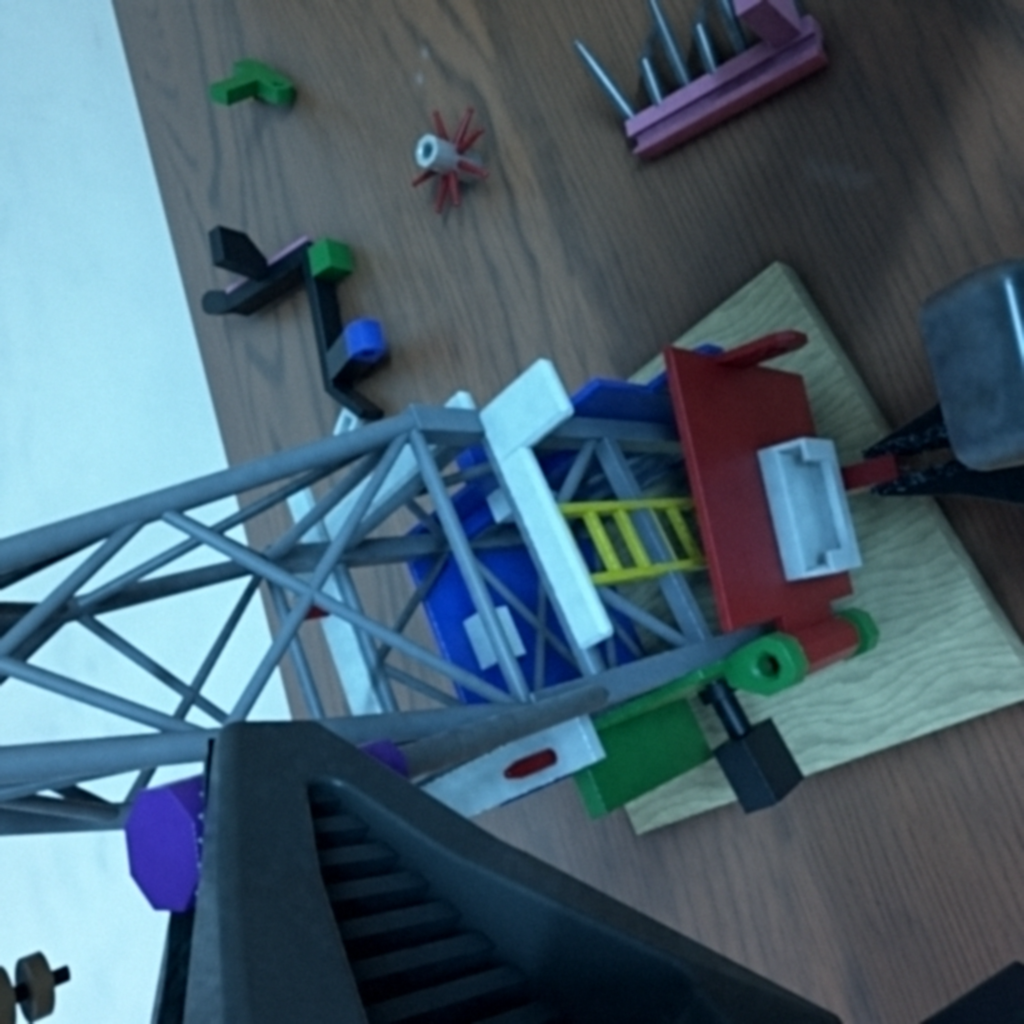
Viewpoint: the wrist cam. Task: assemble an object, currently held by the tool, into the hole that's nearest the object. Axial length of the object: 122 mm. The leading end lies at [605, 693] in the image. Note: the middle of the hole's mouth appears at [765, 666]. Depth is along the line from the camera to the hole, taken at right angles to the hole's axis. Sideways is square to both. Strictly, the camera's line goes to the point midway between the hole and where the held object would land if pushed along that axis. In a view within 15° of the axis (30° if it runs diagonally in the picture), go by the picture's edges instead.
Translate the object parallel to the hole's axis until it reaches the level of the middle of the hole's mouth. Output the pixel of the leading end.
[729, 651]

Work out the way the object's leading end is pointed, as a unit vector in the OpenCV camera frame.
[0.55, 0.02, 0.83]

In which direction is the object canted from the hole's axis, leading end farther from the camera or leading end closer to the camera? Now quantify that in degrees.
farther, 8.9 degrees

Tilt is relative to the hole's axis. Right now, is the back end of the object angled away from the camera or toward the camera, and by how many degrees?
Toward the camera, 8.9 degrees

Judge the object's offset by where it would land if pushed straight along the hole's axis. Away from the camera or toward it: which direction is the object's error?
Away from the camera.

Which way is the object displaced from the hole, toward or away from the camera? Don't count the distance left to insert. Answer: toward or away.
away

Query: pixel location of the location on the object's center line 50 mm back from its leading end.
[489, 734]
